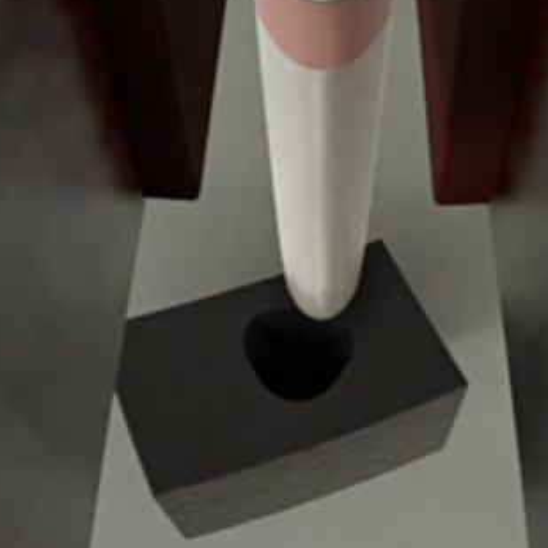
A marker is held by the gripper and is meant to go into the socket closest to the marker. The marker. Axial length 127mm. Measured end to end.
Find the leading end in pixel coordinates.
(322, 286)

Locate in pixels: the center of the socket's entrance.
(298, 350)

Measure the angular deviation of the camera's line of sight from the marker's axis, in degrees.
19°

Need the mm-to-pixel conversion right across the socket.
6.0

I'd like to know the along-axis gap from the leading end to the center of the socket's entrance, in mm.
1 mm

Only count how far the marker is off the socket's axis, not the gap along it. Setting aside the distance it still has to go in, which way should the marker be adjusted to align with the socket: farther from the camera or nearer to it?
Nearer

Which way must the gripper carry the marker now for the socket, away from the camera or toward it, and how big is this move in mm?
Toward the camera, 12 mm.

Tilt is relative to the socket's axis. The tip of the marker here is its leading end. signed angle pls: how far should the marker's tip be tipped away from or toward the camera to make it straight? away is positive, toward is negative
-7°

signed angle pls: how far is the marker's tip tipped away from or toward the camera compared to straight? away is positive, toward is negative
+7°
